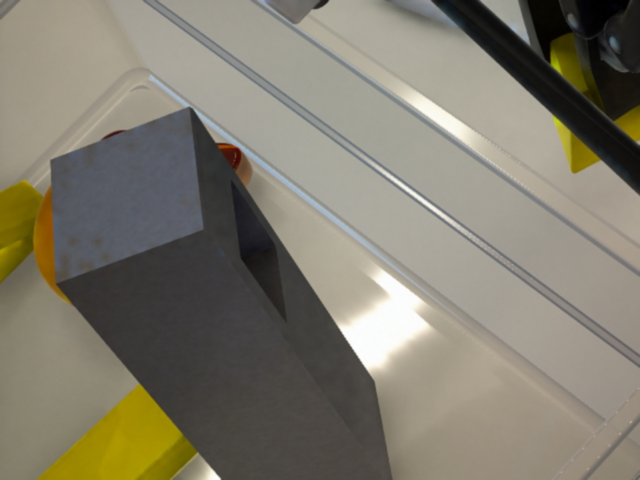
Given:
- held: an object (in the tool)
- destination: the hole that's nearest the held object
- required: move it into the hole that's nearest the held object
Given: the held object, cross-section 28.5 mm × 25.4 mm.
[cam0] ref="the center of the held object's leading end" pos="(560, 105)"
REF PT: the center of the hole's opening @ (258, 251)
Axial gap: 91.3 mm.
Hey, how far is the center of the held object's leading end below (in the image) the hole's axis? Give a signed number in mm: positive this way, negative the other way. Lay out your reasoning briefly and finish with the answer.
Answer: Leading end at (560, 105), hole at (258, 251)
Gap along the axis ≈ 91.3 mm
Pushed straight in, it lands at (250, 219)
Its miss has a component of 33.2 px toward the top of the picture
Scale that way ≈ 3.59 px/mm
Offset = 33.2 / 3.59 = 9.2 mm
So: -9.2

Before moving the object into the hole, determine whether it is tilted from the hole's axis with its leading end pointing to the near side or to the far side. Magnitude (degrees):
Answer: 12 deg to the near side

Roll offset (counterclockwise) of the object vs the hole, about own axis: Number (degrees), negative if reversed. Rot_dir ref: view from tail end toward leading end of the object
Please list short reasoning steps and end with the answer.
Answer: Across its leading end, its midline runs from (559, 66) to (561, 143)
Matched to the hole, that would run from (559, 67) to (560, 141)
So it's rolled about 3° clockwise
So: -3

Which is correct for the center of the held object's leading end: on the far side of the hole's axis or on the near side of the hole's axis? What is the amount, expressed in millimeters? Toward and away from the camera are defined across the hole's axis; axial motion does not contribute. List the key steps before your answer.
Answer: Leading end at (560, 105), hole at (258, 251)
Gap along the axis ≈ 91.3 mm
Pushed straight in, it lands at (250, 219)
Its miss has a component of 3.2 px to the far side
Scale that way ≈ 0.84 px/mm
Offset = 3.2 / 0.84 = 3.8 mm
So: 3.8 mm to the far side

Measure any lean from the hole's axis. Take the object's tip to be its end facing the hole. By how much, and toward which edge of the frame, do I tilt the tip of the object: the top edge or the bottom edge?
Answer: 10° toward the bottom edge

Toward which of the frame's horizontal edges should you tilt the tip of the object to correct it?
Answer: Toward the bottom edge

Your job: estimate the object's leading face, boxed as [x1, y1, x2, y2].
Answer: [548, 35, 571, 175]

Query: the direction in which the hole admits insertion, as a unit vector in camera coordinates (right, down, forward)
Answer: [-0.92, 0.33, 0.20]
